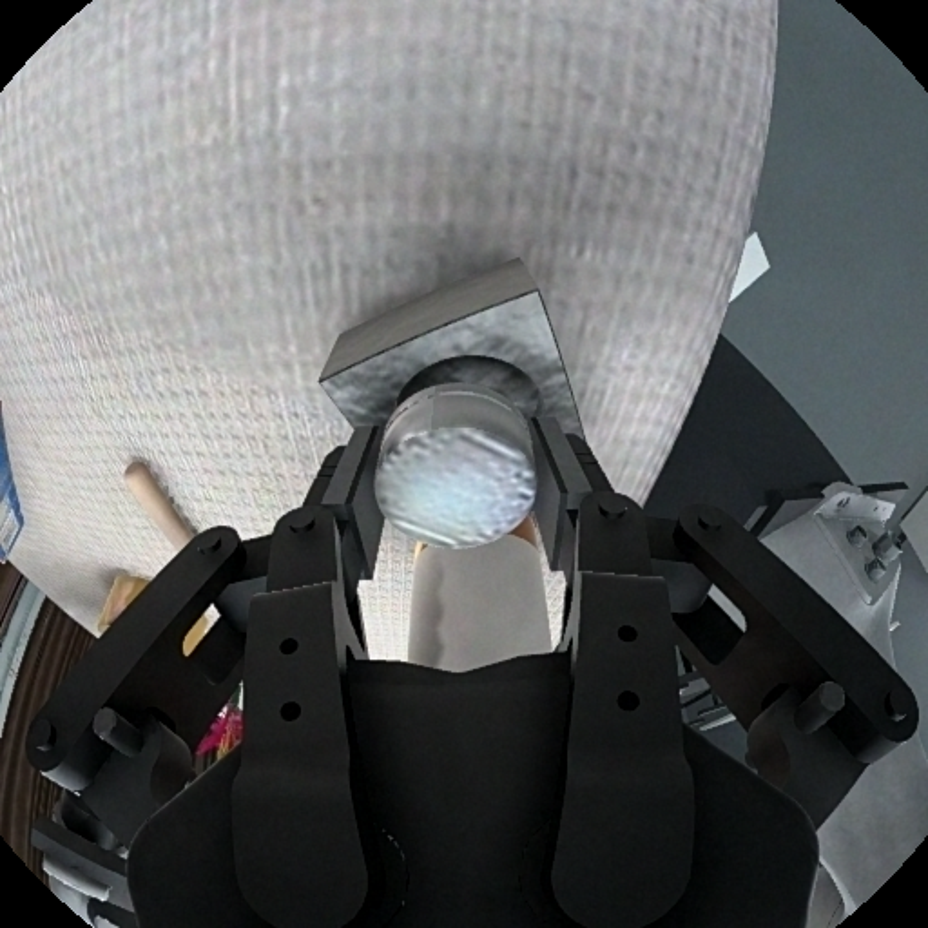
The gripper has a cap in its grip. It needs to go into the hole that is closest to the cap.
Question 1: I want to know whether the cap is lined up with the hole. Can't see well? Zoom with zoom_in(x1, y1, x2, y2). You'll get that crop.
zoom_in(270, 290, 610, 630)
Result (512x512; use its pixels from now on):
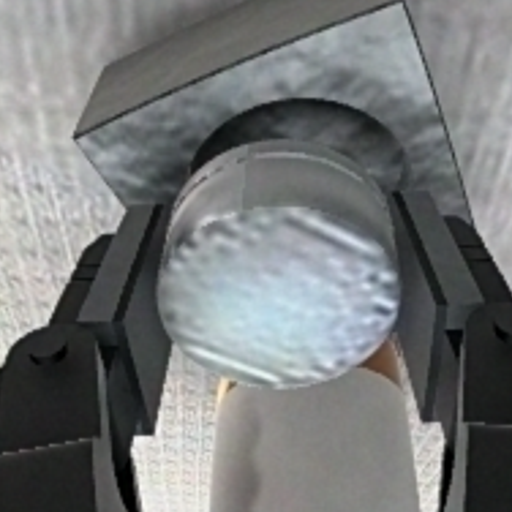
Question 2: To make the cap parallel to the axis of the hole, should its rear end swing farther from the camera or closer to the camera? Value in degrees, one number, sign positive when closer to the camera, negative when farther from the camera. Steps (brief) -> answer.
Leading end at [280, 239]
10 mm back along its center line: [281, 274]
If it were straight, that would be at [282, 278]
The difference has a component of 4.7 px closer to the camera
At about 4.15 px/mm, that's 4.7 / 4.15 = 1.1 mm
Its rear end leans asin(1.1 / 10) = 6° that way, so its leading end points farther from the camera
Answer: -6
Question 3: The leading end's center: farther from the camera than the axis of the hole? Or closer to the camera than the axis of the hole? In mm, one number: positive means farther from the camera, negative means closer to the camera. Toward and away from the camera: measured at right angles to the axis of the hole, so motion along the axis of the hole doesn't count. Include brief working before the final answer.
Leading end at [280, 239], hole at [300, 199]
Gap along the axis ≈ 12.2 mm
Pushed straight in, it lands at [278, 198]
Its miss has a component of 1.8 px closer to the camera
Scale that way ≈ 3.98 px/mm
Offset = 1.8 / 3.98 = 0.5 mm
Answer: -0.5
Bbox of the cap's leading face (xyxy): [168, 139, 391, 321]
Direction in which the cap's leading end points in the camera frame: [-0.03, -0.61, 0.79]
